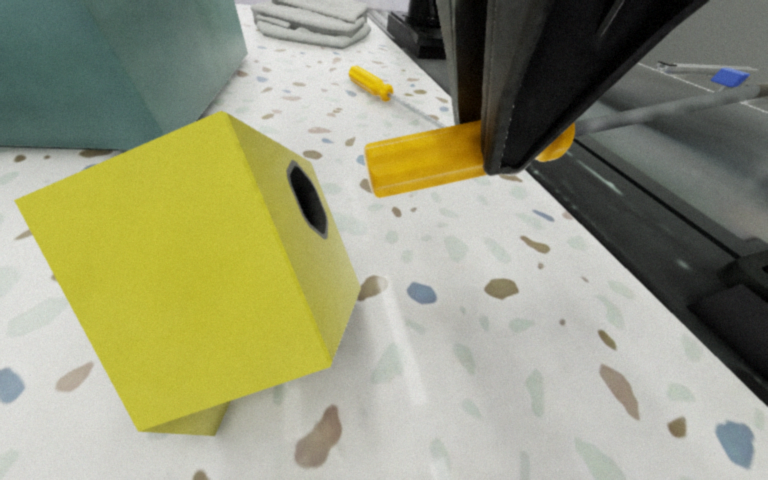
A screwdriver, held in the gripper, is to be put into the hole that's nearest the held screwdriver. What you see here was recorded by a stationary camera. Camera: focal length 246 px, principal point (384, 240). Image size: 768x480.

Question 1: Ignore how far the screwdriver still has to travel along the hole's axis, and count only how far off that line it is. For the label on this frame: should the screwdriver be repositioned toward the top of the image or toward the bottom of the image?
Bottom
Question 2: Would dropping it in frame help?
Yes
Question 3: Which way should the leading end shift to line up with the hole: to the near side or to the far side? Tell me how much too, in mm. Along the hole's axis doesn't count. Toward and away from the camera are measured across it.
Near side, 7 mm
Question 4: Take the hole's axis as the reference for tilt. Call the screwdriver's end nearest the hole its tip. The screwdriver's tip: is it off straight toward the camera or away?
Toward, by 5°.
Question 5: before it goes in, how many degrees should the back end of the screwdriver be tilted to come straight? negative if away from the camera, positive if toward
+5°
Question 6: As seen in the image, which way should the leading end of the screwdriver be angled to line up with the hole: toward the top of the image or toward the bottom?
bottom
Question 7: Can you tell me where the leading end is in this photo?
(367, 172)
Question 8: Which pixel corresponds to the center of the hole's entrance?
(310, 200)
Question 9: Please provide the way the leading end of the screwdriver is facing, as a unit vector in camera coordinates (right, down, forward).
[-0.97, 0.22, -0.06]
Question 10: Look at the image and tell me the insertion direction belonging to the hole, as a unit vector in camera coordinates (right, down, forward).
[-0.94, 0.35, 0.07]
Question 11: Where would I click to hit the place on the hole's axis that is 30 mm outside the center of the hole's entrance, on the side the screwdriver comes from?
(402, 164)
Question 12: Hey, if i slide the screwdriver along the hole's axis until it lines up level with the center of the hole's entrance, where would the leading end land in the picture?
(314, 193)
